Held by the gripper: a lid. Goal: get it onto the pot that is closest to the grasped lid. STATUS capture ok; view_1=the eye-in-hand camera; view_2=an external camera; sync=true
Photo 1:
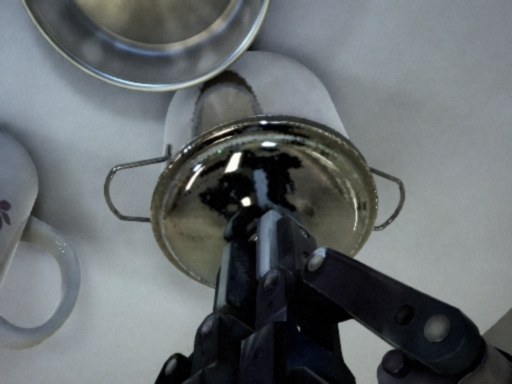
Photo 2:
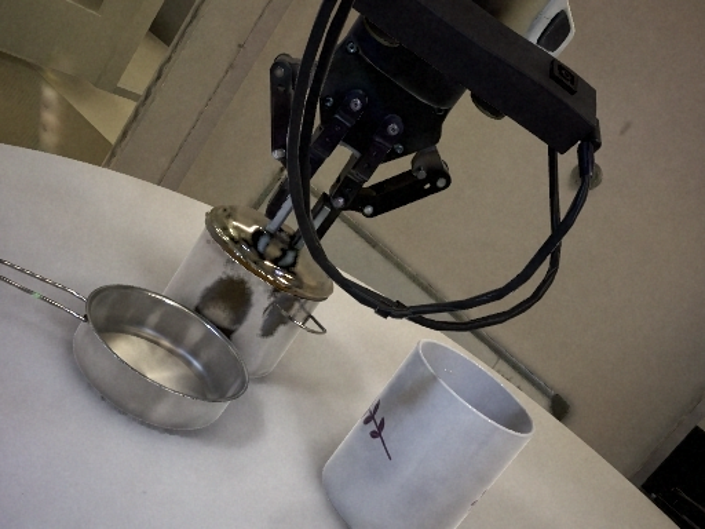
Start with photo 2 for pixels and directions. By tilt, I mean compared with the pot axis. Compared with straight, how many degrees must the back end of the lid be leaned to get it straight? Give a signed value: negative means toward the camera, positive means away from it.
+2°
